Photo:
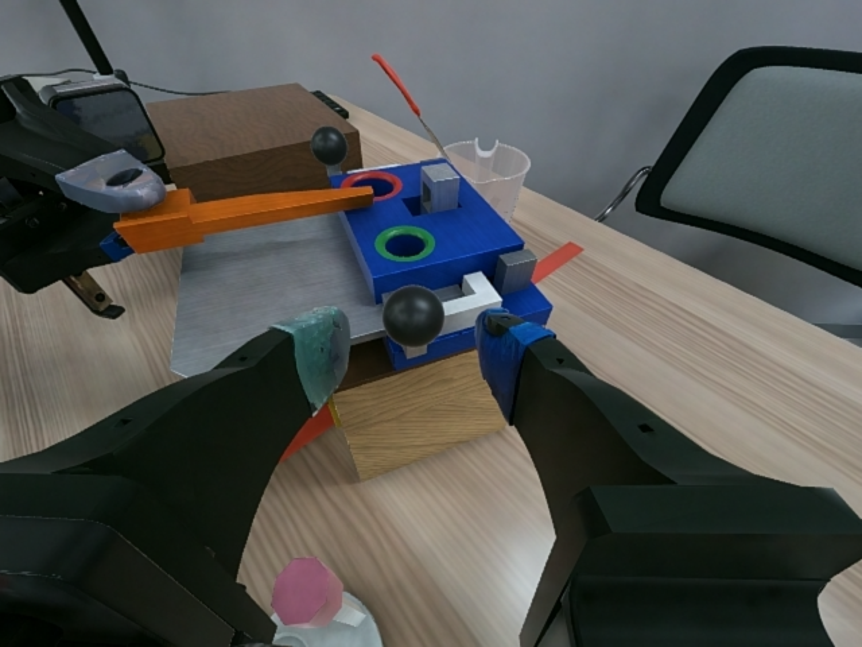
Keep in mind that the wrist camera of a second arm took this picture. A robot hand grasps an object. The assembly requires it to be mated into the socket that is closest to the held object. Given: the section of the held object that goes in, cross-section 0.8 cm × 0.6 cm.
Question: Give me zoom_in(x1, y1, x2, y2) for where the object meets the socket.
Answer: zoom_in(290, 90, 470, 270)
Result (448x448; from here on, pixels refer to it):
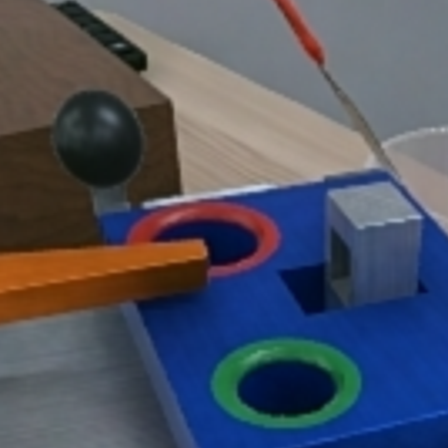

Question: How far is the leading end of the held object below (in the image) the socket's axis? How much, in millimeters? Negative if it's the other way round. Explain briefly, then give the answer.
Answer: Leading end at [206, 263], socket at [340, 266]
Gap along the axis ≈ 26.5 mm
Pushed straight in, it lands at [332, 242]
Its miss has a component of 25.2 px toward the top of the picture
Scale that way ≈ 5.25 px/mm
Offset = 25.2 / 5.25 = 4.8 mm
Answer: -4.8

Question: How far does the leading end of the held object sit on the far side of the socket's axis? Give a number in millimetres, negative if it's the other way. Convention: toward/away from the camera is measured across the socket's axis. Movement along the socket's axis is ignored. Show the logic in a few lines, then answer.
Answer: Leading end at [206, 263], socket at [340, 266]
Gap along the axis ≈ 26.5 mm
Pushed straight in, it lands at [332, 242]
Its miss has a component of 4.8 px to the far side
Scale that way ≈ 1.56 px/mm
Offset = 4.8 / 1.56 = 3.1 mm
Answer: +3.1

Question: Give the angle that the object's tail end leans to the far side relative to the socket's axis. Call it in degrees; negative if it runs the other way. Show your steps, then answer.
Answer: If it were straight, the object would be seen about 79° from end-on
It's seen about 78° from end-on
Its tail end leans 79 - 78 = 1° to the near side, so its leading end points to the far side
Answer: -1

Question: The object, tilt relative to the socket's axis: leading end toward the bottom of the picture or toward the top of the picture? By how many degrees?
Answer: 0 deg
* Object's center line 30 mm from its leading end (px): [51, 289]
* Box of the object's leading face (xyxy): [202, 238, 210, 288]
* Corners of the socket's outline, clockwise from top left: [332, 228], [350, 251], [348, 304], [331, 280]
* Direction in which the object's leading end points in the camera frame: [0.92, -0.26, 0.28]
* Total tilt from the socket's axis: 1 deg
